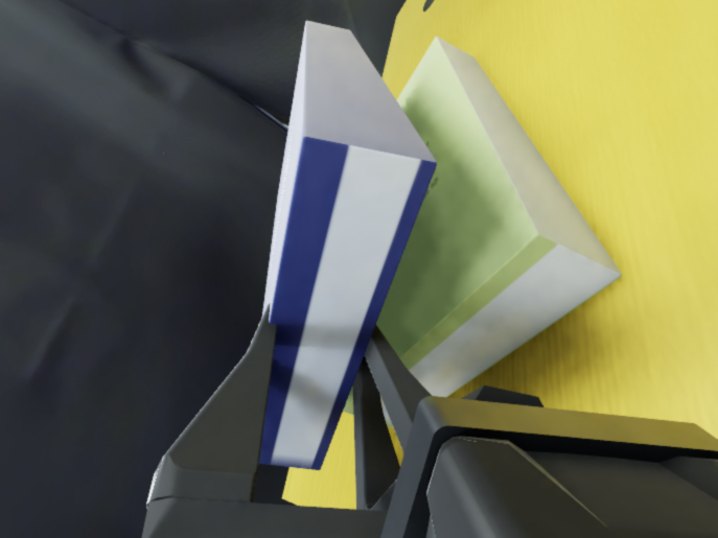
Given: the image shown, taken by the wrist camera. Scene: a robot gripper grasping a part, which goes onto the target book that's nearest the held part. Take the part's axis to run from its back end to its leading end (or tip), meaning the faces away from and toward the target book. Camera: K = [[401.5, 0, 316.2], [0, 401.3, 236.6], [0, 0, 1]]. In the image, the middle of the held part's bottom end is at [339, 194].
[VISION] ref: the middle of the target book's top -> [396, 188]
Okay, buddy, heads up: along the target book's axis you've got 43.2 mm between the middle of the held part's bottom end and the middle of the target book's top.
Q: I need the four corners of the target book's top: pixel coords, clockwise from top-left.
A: [435, 34], [540, 234], [339, 411], [349, 174]

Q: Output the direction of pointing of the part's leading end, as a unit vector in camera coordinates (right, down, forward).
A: [0.98, 0.15, 0.12]

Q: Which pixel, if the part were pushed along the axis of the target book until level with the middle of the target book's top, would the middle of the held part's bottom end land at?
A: [399, 220]

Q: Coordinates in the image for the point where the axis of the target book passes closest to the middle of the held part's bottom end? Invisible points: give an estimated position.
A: [342, 164]

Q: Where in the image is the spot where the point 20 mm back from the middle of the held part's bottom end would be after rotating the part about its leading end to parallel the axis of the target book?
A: [310, 181]

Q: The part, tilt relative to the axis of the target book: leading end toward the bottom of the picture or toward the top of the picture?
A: up

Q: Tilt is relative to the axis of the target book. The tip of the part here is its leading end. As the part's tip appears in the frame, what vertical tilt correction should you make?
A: Tip tilted down

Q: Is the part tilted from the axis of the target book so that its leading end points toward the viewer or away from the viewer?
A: toward

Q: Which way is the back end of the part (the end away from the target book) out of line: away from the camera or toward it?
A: Away from the camera

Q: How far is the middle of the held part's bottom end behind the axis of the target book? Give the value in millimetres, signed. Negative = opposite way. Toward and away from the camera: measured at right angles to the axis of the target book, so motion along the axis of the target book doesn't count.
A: -31.6

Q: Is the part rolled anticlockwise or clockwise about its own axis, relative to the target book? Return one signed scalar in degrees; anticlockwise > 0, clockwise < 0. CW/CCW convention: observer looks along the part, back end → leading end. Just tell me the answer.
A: +8
